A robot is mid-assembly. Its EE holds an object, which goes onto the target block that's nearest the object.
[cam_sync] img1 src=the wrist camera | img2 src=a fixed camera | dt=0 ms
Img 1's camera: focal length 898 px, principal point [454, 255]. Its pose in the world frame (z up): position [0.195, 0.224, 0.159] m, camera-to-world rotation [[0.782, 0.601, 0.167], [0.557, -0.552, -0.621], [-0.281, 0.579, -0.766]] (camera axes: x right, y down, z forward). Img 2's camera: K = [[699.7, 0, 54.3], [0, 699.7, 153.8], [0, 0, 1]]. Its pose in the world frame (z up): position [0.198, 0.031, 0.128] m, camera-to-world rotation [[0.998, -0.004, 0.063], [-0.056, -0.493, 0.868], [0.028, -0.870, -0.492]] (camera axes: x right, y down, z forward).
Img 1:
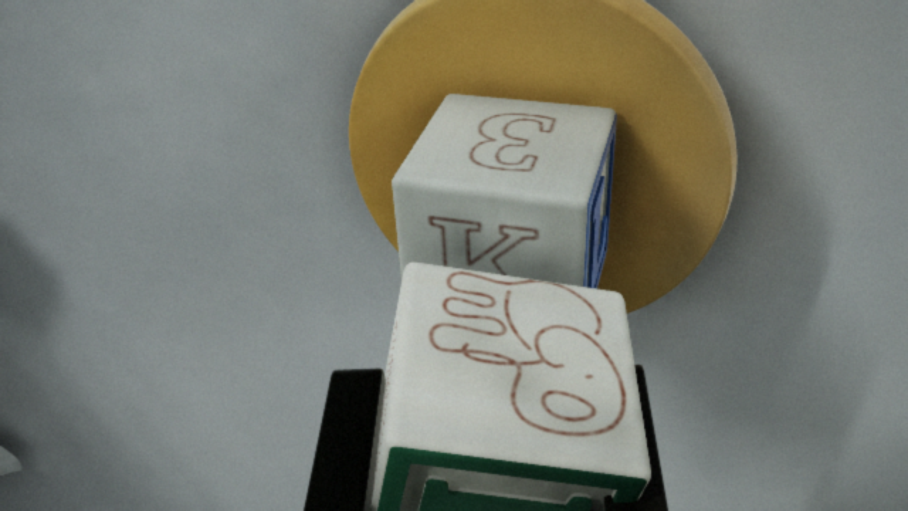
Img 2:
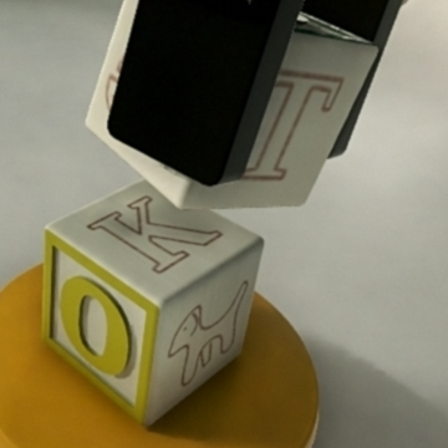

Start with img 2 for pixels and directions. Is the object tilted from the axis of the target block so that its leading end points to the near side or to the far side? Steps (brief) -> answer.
Leading end at [190, 166]
10 mm back along its center line: [210, 116]
If it were straight, that would be at [197, 116]
The difference has a component of 3.6 px to the far side
At about 2.47 px/mm, that's 3.6 / 2.47 = 1.5 mm
Its rear end leans asin(1.5 / 10) = 9° that way, so its leading end points to the near side
=> near side

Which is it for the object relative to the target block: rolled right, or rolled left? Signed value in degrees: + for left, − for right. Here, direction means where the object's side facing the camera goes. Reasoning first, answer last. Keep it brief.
Across its leading end, its midline runs from [143, 129] to [247, 211]
Matched to the target block, that would run from [131, 129] to [259, 209]
So it's rolled about 13° left
=> 13

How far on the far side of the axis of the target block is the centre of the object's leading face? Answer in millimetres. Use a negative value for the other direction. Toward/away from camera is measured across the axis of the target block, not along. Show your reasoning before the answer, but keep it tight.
Img 2: leading end at [190, 166], target block at [154, 230]
Img 1: leading end at [494, 347], target block at [487, 271]
Let g be the gap along the axis, d the offset away from img 2's camera, and s the offset to the right in img 2
s ≈ 5.0 mm
In img 2 it looks 12.3 mm out along the axis: 0.82 g + 0.57 d - 0.01 s = 12.3
In img 1 it looks 9.8 mm out along the axis: 0.64 g - 0.63 d + 0.43 s = 9.8
Solving: g = 13.8 mm, d = 1.9 mm
=> 1.9

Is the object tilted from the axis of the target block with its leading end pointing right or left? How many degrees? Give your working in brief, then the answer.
Leading end at [190, 166]
10 mm back along its center line: [210, 116]
If it were straight, that would be at [197, 116]
The difference has a component of 12.7 px right
At about 5.85 px/mm, that's 12.7 / 5.85 = 2.2 mm
Its rear end leans asin(2.2 / 10) = 13° that way, so its leading end points left
=> left, 13°

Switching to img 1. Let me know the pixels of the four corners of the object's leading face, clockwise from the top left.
[405, 256], [625, 288], [569, 424], [380, 398]

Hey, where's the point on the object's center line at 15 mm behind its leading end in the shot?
[494, 430]

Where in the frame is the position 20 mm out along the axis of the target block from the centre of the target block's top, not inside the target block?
[451, 356]

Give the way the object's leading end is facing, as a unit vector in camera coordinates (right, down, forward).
[0.03, -0.66, 0.75]

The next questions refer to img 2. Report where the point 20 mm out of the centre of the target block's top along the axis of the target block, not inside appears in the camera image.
[165, 137]

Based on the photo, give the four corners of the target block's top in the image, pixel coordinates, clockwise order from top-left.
[41, 223], [148, 172], [269, 237], [162, 307]

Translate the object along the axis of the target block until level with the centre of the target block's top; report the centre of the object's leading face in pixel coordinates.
[181, 228]

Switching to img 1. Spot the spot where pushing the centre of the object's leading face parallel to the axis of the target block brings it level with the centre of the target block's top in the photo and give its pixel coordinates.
[516, 290]
